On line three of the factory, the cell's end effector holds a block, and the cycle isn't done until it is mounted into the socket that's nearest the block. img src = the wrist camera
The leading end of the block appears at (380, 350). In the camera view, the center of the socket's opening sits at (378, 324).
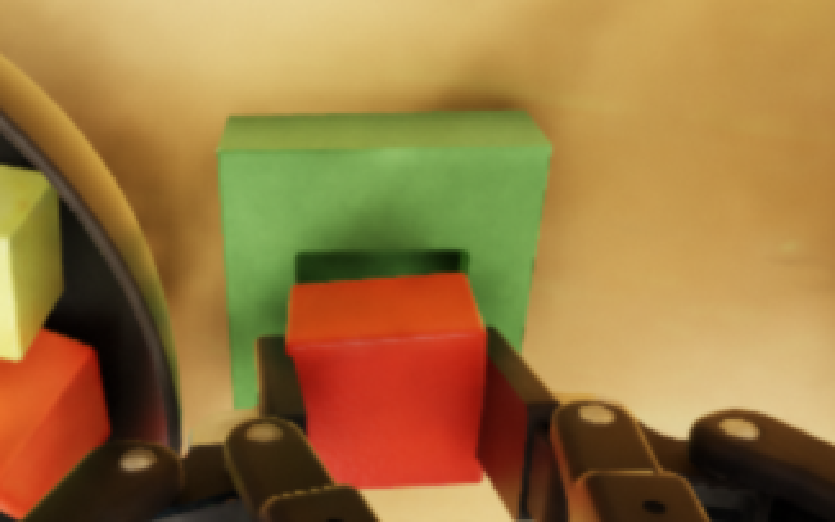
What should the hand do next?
Turn the block 5 deg clockwise, as seen from its rear end. Move the block 1.5 mm nearer to the camera. Then guide it straight in.

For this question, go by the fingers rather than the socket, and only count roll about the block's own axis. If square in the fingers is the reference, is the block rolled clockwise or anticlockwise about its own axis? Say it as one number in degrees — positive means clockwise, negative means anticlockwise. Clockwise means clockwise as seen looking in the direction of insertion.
-6

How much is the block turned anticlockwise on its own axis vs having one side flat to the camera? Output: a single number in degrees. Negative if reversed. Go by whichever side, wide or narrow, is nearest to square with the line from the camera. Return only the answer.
-3

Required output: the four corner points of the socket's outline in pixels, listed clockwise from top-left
(294, 251), (470, 250), (455, 391), (297, 390)

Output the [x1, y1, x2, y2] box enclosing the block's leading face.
[289, 269, 466, 422]

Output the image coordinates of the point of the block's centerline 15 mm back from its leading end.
(385, 388)

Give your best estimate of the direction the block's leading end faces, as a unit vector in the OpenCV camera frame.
[0.07, -0.49, 0.87]

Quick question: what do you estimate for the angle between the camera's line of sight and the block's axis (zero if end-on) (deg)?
31 deg

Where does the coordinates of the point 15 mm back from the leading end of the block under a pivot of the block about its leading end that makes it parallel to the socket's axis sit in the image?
(385, 390)

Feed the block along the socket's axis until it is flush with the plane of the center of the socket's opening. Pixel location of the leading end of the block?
(378, 330)
